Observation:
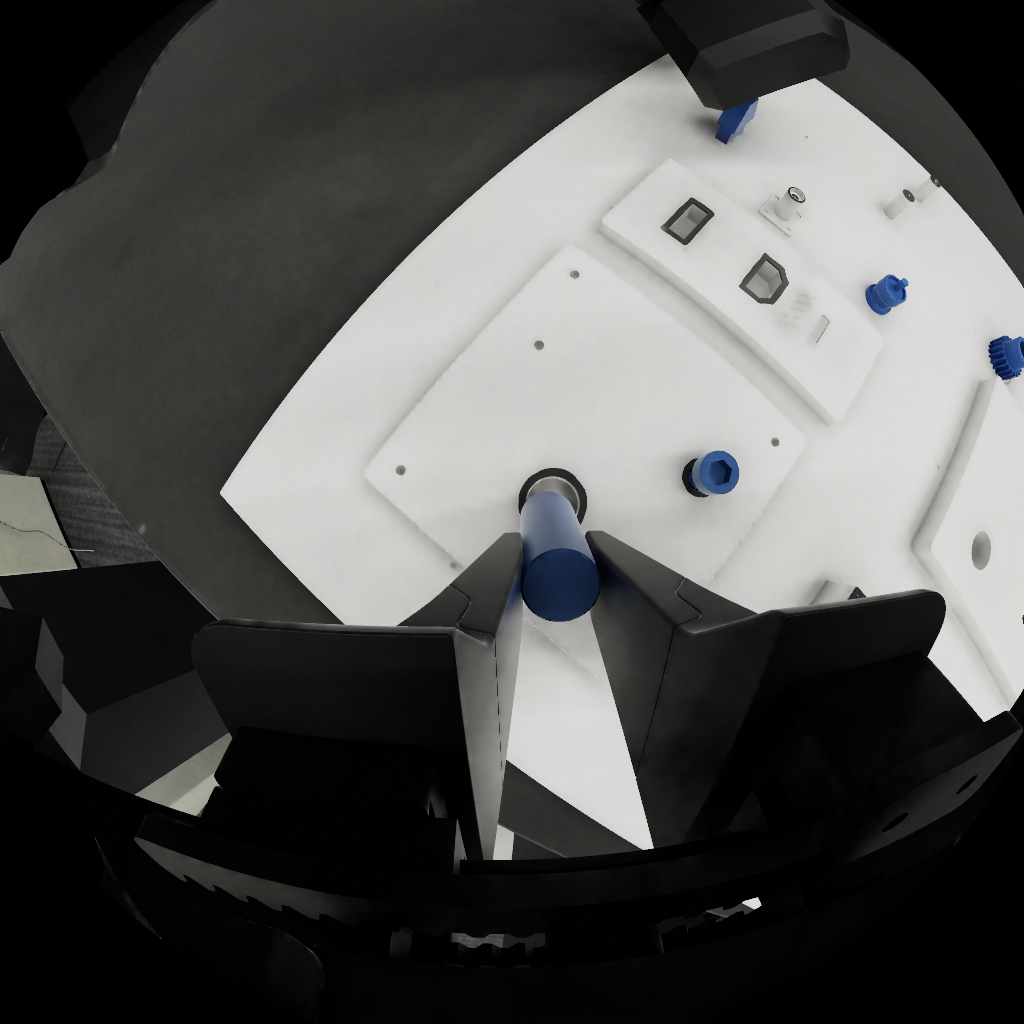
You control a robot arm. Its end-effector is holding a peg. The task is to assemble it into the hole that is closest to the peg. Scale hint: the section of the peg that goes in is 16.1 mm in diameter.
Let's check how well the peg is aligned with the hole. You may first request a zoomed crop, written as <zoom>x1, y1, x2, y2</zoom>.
<zoom>480, 420, 670, 610</zoom>
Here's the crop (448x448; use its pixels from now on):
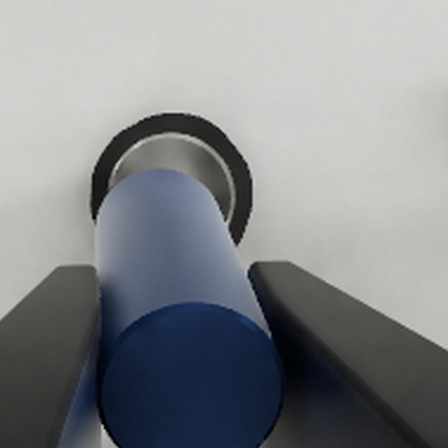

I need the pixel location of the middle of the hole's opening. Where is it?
[171, 196]

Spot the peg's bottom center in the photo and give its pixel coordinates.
[159, 229]

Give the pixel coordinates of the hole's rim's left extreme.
[106, 196]

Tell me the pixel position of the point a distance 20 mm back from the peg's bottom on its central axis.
[169, 279]

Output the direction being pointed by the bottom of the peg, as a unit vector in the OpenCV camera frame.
[0.02, -0.26, 0.97]

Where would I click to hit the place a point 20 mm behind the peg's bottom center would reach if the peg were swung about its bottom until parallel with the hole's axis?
[162, 229]

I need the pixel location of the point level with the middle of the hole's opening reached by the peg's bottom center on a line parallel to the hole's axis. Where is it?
[158, 230]

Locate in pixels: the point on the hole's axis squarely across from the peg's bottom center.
[173, 194]

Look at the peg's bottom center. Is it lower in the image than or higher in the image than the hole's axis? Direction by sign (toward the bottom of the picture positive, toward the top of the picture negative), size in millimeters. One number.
4.4

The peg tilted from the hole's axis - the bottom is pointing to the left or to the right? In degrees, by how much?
2° left

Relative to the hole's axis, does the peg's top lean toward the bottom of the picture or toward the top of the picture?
down

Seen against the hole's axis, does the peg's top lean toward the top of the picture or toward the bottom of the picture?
down

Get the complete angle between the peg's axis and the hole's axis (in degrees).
16
